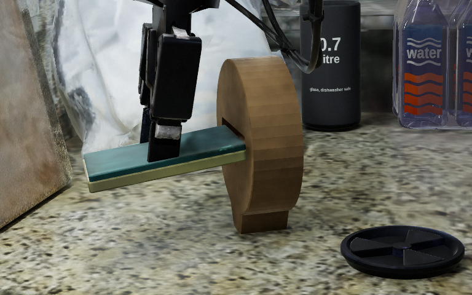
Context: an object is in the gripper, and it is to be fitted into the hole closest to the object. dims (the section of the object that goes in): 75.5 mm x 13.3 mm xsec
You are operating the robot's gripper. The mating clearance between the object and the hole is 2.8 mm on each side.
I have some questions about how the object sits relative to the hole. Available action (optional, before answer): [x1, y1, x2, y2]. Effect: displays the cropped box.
[10, 0, 290, 280]
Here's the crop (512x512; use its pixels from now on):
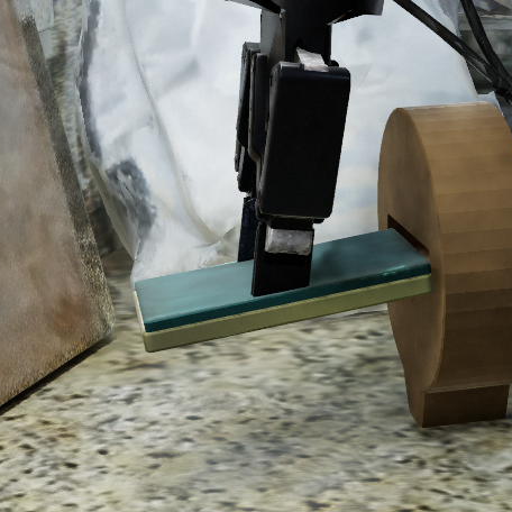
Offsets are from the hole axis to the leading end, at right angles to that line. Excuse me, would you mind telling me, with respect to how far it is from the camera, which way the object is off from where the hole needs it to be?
Too near the camera
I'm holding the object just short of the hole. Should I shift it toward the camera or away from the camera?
I should shift it away from the camera.
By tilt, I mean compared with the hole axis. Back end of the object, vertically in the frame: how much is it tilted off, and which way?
7°, down
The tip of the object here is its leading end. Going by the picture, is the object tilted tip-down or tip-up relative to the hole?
tip-up
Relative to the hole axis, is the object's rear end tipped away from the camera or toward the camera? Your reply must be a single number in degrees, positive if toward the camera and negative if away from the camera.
-2
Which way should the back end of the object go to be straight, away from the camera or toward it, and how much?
Toward the camera, 2 degrees.
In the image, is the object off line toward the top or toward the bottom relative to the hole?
Toward the bottom
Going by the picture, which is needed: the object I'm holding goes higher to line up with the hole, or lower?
higher
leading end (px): (413, 258)
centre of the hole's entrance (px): (407, 250)
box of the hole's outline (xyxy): [387, 215, 430, 289]
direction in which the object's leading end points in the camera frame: [0.96, -0.20, 0.18]
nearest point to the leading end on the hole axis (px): (401, 251)
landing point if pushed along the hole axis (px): (420, 257)
